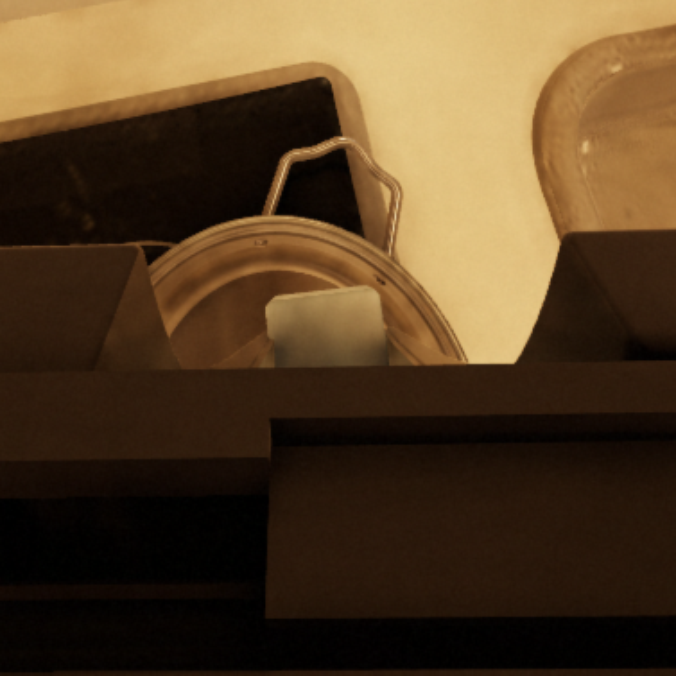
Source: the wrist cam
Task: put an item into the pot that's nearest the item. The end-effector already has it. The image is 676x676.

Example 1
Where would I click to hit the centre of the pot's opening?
(275, 446)

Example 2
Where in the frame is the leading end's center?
(327, 345)

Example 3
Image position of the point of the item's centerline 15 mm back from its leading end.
(328, 355)

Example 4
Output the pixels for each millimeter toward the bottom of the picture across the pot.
5.2

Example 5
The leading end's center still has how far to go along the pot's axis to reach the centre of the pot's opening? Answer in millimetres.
Unclear from nearly end-on: probably 3 to 23 mm. A look from the side would settle it.

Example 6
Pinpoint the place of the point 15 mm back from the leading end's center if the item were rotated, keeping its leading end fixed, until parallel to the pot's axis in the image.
(330, 353)

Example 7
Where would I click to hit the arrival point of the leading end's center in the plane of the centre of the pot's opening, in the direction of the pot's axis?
(326, 342)

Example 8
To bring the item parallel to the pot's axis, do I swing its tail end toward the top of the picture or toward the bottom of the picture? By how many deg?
1.1° up

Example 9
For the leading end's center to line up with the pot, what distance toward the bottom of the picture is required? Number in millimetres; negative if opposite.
+21.4

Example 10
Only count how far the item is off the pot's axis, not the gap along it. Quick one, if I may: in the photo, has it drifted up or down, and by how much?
Up, 21.4 mm

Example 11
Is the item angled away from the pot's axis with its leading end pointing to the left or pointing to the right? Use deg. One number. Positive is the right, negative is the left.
+1.2
